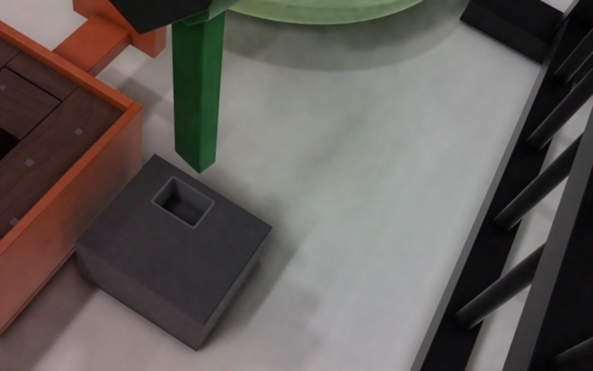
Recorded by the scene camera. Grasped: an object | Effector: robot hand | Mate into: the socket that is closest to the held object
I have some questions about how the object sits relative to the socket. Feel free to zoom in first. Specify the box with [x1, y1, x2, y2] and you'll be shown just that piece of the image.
[60, 40, 290, 270]
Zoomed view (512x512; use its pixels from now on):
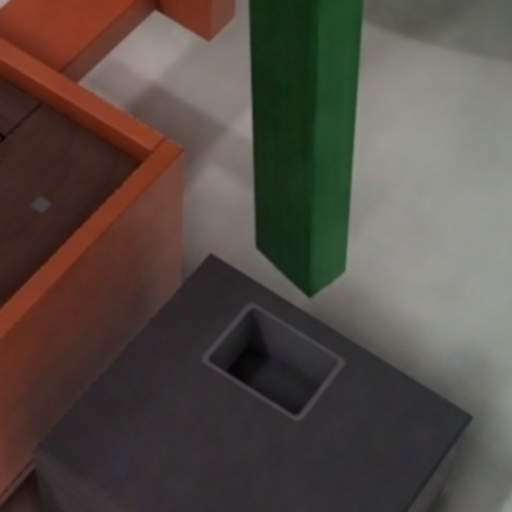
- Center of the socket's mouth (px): (274, 360)
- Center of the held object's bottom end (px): (300, 280)
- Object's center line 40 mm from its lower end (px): (304, 61)
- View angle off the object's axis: 33°
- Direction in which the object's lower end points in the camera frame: [-0.14, 0.53, 0.84]
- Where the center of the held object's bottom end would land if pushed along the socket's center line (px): (286, 368)
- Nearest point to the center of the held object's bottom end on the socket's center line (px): (286, 271)
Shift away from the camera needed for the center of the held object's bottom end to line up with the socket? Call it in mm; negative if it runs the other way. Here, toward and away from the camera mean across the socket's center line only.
1.0
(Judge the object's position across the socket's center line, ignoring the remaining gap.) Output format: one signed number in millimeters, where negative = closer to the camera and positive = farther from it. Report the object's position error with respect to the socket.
-1.0
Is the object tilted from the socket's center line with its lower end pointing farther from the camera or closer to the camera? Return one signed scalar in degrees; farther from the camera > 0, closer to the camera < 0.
-1
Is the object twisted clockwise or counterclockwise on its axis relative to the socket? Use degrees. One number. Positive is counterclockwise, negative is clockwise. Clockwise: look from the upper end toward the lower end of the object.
-13
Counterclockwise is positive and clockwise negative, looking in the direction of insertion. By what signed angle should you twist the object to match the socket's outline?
+13°
